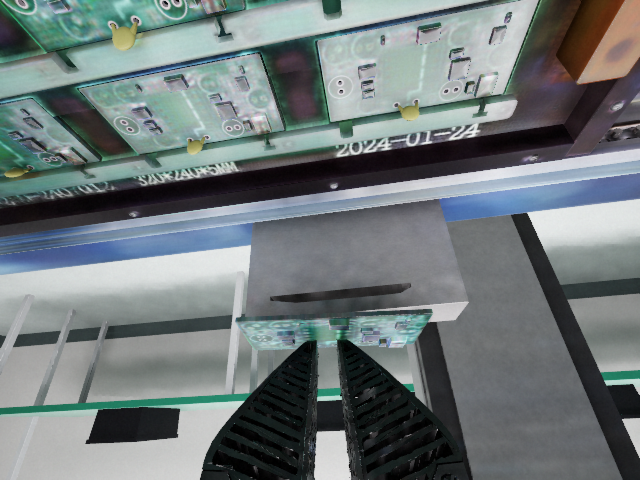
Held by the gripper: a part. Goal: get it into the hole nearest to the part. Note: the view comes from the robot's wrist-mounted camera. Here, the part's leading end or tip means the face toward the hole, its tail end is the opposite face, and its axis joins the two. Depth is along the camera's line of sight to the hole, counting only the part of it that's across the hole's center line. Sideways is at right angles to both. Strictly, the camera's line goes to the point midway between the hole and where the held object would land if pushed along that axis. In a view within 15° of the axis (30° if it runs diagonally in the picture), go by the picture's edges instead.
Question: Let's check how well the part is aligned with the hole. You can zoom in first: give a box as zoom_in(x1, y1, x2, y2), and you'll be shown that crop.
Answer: zoom_in(220, 150, 550, 480)
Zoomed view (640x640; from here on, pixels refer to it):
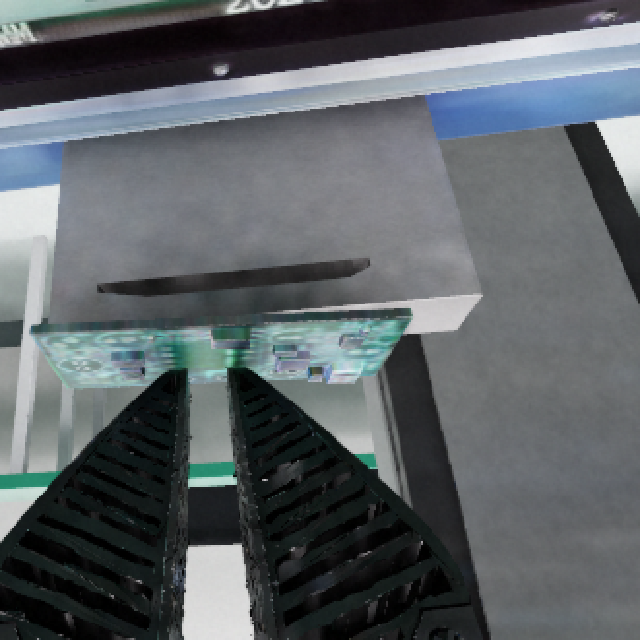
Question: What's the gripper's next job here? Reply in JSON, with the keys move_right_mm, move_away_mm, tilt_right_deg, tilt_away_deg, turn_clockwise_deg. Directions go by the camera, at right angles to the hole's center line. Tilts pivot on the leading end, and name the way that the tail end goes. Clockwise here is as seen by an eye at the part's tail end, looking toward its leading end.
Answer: {"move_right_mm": 11.6, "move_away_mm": 22.7, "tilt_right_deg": -9, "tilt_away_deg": -3, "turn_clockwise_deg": 0}
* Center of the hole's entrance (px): [230, 280]
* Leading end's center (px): [221, 382]
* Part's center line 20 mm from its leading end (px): [220, 349]
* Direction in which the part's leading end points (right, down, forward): [0.04, 0.59, 0.81]
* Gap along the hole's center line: 7.0 mm
